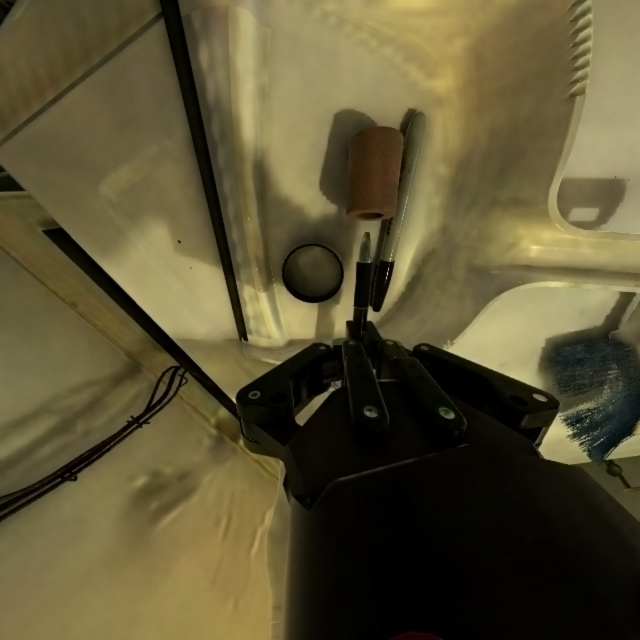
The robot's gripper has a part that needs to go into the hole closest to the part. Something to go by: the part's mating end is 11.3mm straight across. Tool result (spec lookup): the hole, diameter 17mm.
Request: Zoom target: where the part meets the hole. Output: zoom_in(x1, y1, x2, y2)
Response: zoom_in(310, 210, 410, 310)
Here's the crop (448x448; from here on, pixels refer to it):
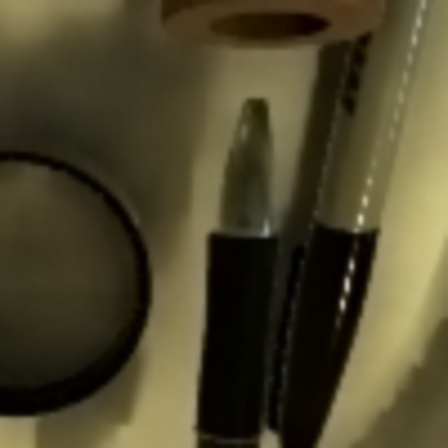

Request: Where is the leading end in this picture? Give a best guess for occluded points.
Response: (255, 98)

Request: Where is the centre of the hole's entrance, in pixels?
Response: (268, 26)

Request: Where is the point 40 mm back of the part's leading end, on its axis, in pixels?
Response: (235, 364)

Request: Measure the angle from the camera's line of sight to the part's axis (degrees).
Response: 89.3°

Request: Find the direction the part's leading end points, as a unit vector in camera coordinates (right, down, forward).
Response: [0.00, -0.93, -0.37]

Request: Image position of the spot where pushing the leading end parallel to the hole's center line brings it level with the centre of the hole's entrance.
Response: (261, 29)

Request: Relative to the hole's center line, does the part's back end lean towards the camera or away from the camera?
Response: Away

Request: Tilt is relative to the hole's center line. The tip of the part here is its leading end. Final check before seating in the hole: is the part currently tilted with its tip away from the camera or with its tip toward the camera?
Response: It is tilted with its tip 7.7° toward the camera.

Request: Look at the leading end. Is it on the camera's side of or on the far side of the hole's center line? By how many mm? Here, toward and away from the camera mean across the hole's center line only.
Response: Hard to tell from this view: probably between 4.0 mm to the camera's side and 8.0 mm to the far side. I'd look again from closer, or from another side.

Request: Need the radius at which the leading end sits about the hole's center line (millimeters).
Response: 2.4 mm
